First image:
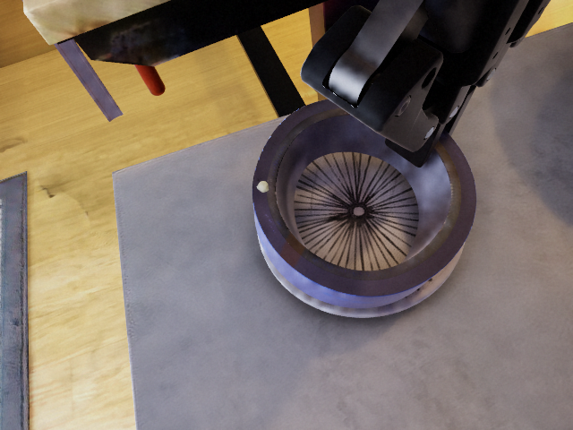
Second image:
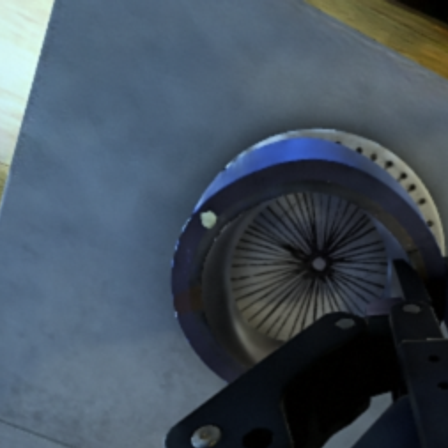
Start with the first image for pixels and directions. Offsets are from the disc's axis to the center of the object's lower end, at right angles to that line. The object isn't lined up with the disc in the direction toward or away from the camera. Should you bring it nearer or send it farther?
Farther
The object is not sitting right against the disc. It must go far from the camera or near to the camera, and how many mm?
Far from the camera, by 1.7 mm.
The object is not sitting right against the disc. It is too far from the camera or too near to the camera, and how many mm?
Too near to the camera, by 1.7 mm.
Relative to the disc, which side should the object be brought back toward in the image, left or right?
Right
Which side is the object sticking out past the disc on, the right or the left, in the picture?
left
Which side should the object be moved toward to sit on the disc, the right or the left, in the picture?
right
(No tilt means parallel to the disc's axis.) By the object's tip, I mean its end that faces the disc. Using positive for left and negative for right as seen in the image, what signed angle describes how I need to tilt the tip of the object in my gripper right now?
-6.3°
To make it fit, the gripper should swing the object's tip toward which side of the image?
Right
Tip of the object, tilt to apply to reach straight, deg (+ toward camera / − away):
6.8°
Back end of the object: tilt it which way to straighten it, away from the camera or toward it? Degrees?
Away from the camera, 6.8°
